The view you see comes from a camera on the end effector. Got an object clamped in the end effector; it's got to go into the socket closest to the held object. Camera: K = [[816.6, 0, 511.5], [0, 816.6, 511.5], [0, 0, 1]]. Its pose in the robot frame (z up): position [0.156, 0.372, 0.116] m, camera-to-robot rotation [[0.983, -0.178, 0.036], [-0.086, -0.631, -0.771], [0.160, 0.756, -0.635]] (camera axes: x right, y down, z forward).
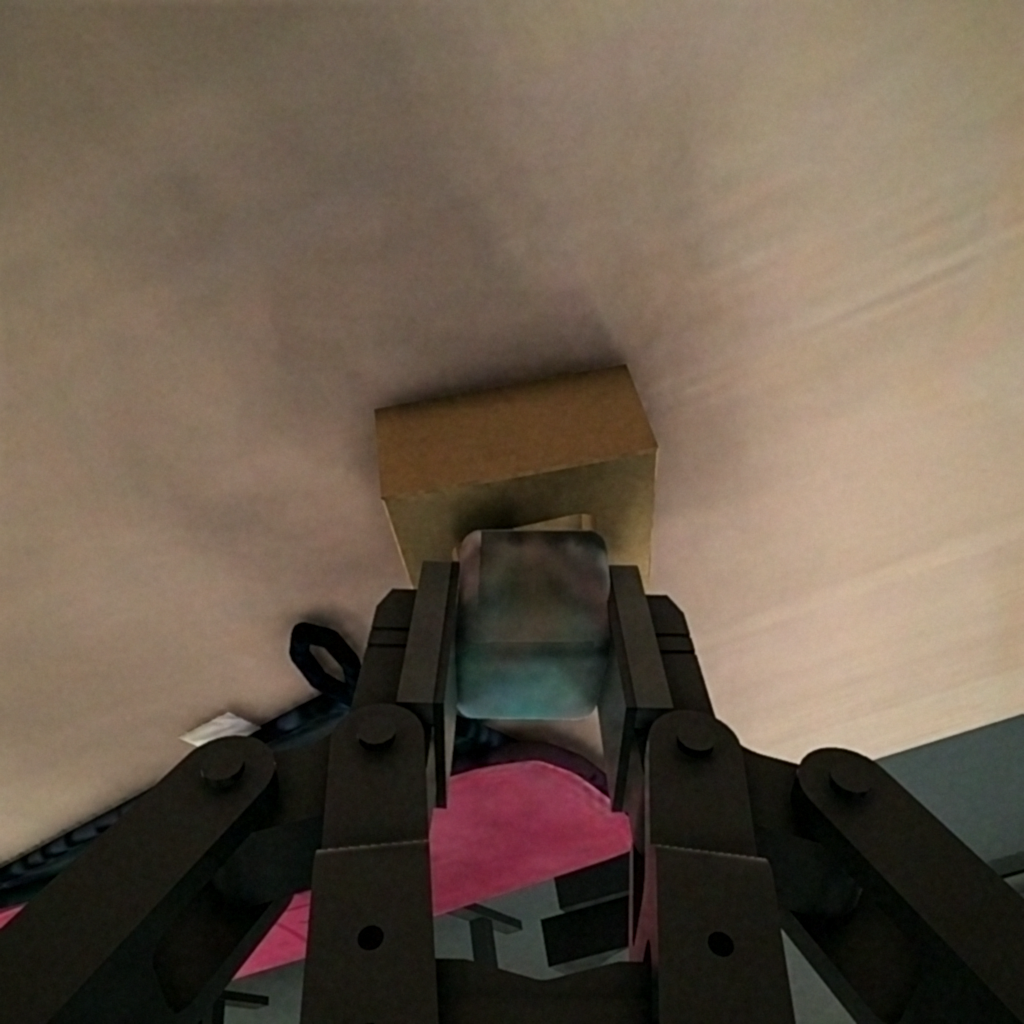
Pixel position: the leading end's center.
(529, 566)

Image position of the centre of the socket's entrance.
(528, 570)

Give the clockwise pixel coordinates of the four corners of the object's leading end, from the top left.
(464, 519), (604, 524), (587, 607), (464, 603)

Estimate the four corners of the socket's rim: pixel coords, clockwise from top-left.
(447, 538), (596, 510), (598, 598), (468, 623)

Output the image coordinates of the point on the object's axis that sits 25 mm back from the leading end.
(530, 686)

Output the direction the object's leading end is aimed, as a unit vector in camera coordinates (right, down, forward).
[0.01, -0.76, 0.65]

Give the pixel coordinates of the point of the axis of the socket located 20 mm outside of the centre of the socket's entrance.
(547, 658)

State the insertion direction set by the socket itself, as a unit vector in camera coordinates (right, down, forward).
[-0.16, -0.76, 0.64]

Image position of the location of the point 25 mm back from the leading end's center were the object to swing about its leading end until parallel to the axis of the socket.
(555, 685)

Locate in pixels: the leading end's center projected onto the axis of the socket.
(532, 589)

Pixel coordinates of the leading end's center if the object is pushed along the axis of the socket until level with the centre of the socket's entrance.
(525, 547)

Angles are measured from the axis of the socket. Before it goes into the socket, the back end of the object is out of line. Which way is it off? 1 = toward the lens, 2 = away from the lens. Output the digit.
1

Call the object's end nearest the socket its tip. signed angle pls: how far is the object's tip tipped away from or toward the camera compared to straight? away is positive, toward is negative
+1.9°

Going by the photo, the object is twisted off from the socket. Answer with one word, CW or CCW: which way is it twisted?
CW

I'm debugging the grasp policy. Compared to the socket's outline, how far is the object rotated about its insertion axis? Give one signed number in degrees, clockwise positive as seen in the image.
8.0°

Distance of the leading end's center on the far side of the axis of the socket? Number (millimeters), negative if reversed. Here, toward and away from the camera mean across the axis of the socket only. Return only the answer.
-8

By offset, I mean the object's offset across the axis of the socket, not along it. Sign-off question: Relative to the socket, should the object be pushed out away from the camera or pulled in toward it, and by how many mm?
Out away from the camera, 8 mm

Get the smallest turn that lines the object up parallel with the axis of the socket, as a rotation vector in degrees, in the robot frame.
[1, 10, 0]

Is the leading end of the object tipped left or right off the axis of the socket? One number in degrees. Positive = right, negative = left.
9.7

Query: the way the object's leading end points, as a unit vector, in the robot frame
[0.17, -0.02, -0.99]

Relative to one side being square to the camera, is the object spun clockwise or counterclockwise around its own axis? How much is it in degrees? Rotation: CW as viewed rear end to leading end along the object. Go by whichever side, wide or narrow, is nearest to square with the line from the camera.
Clockwise, 3.7°

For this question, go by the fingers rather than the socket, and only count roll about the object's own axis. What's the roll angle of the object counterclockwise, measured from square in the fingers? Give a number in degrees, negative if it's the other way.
-1.3
